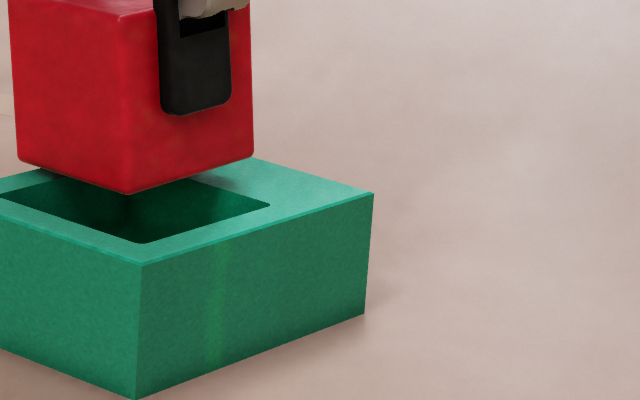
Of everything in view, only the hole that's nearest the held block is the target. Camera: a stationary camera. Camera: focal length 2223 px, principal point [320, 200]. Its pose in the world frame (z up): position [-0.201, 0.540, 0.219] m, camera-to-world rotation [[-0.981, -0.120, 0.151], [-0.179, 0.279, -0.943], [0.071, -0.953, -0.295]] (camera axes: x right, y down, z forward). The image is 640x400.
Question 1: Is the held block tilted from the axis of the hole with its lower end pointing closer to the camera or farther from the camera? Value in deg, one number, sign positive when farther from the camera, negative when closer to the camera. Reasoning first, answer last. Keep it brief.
If it were straight, the held block would be seen about 74° from end-on
It's seen about 73° from end-on
Its tail end leans 74 - 73 = 1° closer to the camera, so its lower end points farther from the camera
Answer: 1
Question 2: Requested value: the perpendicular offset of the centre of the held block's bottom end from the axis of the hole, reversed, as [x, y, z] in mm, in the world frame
[-6.0, 22.8, 0.0]
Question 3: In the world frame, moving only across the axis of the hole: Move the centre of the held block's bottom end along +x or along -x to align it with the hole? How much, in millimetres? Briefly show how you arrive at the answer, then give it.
Move right ≈ 0.3 mm, along [-0.97, -0.24, 0.00]
Move farther from the camera ≈ -23.6 mm, along [0.24, -0.97, 0.00]
x: 0.3 × -0.97 + -23.6 × 0.24 = -6.0 mm
Answer: -x, 6.0 mm
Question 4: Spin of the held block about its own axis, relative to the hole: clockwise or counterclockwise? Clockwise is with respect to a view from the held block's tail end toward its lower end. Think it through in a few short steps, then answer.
Across its lower end, its midline runs from [69, 179] to [198, 141]
Matched to the hole, that would run from [76, 181] to [192, 139]
So it's rolled about 6° clockwise
Answer: Clockwise
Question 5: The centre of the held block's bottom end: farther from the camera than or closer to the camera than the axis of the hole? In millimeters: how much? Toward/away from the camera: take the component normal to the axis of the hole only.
Farther, 23.6 mm
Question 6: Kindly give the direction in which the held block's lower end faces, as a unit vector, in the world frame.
[-0.08, -0.04, -1.00]
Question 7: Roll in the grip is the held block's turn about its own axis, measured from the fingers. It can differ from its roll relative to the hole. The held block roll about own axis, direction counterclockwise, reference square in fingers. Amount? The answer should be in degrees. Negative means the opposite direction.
0
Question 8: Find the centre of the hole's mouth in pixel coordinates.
[135, 200]
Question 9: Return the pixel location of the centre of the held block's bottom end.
[136, 160]
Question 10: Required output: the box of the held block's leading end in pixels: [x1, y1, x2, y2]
[15, 125, 256, 198]
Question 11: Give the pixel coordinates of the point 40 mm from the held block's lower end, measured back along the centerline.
[129, 22]
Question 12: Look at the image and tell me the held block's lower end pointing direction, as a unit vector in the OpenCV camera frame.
[0.02, 0.95, 0.32]
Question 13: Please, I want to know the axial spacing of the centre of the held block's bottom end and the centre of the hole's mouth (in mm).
4.4 mm
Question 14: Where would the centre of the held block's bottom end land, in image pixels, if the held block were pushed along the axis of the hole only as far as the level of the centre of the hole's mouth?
[135, 175]
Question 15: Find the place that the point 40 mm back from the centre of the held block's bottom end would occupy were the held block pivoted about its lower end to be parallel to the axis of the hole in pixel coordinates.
[142, 21]
